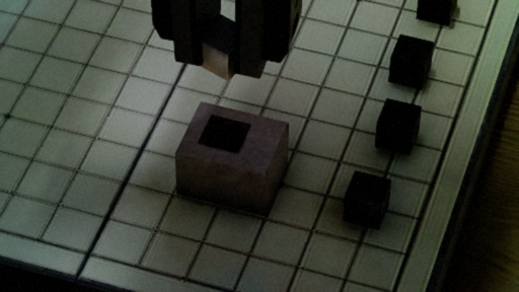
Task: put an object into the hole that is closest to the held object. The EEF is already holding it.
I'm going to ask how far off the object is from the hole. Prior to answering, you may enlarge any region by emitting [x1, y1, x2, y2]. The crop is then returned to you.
[120, 20, 320, 220]
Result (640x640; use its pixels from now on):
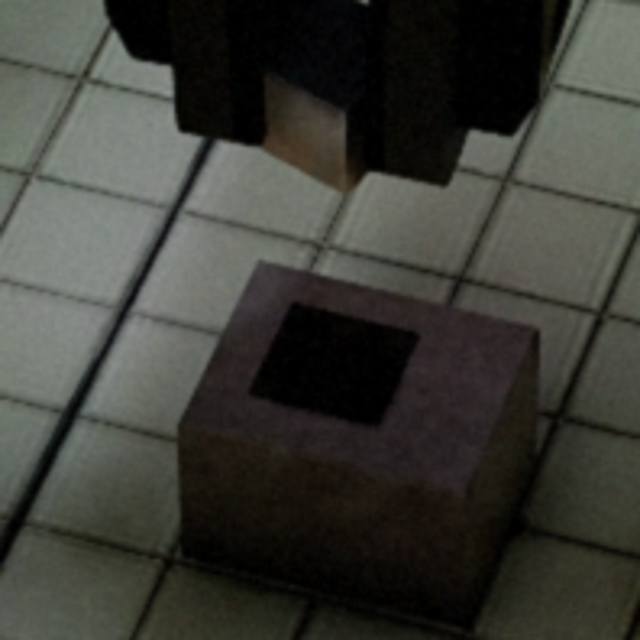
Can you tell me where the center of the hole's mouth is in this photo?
[334, 364]
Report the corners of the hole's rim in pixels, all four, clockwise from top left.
[291, 301], [421, 333], [378, 427], [246, 394]
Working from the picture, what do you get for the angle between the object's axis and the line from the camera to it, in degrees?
41 degrees
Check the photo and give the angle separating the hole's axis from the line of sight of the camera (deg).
44 degrees
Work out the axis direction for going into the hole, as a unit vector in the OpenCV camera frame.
[-0.01, 0.69, 0.73]
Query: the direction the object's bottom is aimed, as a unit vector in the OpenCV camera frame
[-0.01, 0.62, 0.79]
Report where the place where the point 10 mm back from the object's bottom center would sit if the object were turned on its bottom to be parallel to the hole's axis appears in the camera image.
[330, 41]
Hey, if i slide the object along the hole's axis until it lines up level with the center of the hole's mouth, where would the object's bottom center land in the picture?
[332, 365]
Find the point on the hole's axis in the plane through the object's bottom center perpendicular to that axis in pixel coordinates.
[333, 126]
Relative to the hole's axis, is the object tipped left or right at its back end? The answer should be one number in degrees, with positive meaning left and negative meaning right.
0
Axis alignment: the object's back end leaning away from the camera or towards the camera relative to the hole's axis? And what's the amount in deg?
towards, 5 degrees
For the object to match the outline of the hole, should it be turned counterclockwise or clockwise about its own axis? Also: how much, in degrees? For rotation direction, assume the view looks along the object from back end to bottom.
counterclockwise, 17 degrees
